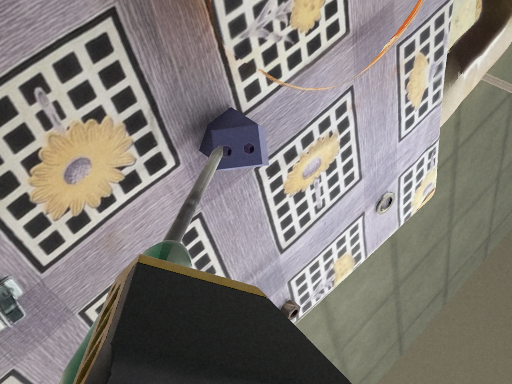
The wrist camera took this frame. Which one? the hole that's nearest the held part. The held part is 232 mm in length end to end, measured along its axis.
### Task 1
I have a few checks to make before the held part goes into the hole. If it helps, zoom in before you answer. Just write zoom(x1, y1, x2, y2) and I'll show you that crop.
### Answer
zoom(180, 90, 280, 190)
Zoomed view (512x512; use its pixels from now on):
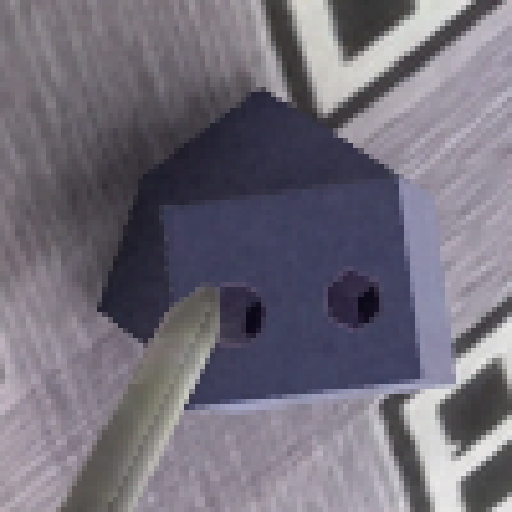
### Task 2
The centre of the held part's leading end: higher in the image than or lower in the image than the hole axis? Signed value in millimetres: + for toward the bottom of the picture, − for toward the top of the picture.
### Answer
-1
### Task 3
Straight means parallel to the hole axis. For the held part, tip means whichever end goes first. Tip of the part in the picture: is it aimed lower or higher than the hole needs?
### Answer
higher
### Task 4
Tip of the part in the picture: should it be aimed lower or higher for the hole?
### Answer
lower
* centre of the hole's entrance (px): (234, 315)
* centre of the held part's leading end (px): (208, 294)
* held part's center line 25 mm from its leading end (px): (178, 352)
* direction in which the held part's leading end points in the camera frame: [0.07, -0.32, 0.95]
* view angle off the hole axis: 11 deg
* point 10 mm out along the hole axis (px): (218, 311)
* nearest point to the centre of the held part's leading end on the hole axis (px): (189, 305)
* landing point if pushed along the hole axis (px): (251, 304)
